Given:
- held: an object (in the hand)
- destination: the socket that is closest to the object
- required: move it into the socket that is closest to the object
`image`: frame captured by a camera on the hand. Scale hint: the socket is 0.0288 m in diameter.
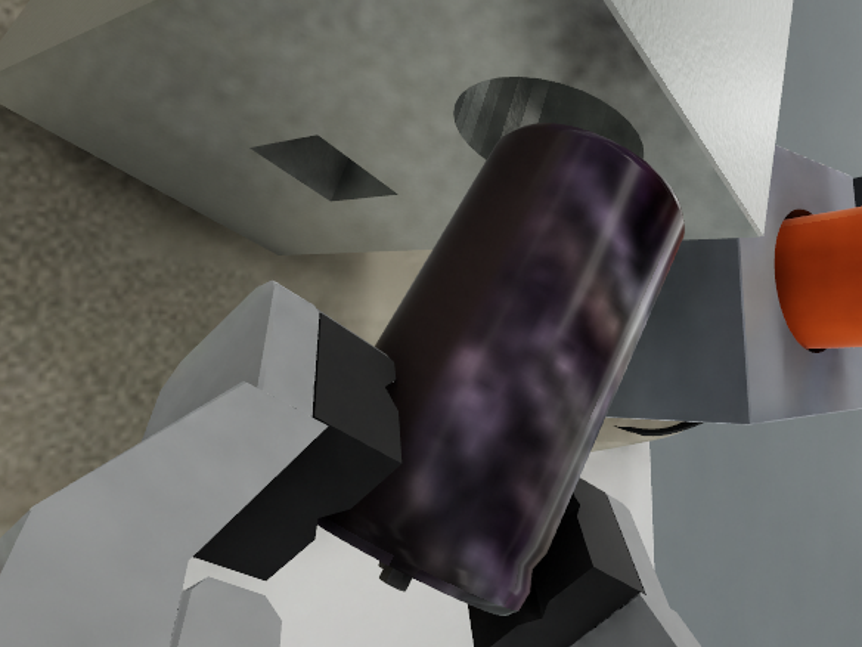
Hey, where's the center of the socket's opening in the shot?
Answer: [547, 139]
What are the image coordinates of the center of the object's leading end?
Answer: [592, 186]
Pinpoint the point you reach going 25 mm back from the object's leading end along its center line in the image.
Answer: [507, 351]
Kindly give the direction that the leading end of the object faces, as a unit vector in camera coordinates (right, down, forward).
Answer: [0.42, -0.82, 0.39]
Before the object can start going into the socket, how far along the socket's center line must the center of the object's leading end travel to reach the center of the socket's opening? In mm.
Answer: 9.5 mm
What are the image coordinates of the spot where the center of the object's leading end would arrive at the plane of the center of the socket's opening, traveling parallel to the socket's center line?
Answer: [606, 127]
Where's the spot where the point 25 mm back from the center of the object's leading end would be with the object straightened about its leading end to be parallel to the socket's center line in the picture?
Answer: [547, 366]
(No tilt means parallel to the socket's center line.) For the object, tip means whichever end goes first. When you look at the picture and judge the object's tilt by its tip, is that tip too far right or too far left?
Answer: The tip is too far right.
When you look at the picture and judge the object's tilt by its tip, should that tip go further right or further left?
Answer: The tip should go further left.
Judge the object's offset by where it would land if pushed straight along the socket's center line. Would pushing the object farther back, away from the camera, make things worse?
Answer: No
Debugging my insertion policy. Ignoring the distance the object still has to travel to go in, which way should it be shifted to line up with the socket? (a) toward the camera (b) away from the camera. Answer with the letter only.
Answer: b
